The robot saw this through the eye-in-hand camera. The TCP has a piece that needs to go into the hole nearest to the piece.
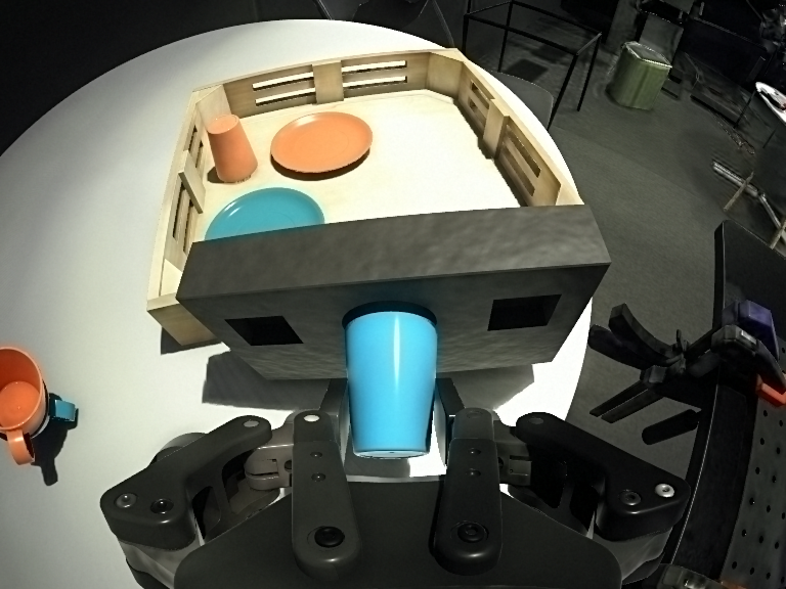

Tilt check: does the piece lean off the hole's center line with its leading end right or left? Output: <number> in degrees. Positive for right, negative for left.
1
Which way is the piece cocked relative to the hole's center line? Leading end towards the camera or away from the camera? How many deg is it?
Towards, 1°
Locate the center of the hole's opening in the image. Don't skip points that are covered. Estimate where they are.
[389, 324]
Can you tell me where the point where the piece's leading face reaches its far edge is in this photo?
[391, 350]
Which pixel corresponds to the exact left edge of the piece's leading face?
[344, 332]
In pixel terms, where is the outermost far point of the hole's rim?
[389, 343]
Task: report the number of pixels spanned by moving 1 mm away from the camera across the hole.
1.0
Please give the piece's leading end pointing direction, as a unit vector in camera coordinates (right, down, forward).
[-0.01, -0.86, 0.51]
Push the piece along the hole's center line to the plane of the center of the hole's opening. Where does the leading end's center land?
[390, 326]
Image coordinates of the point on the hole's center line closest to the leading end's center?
[389, 330]
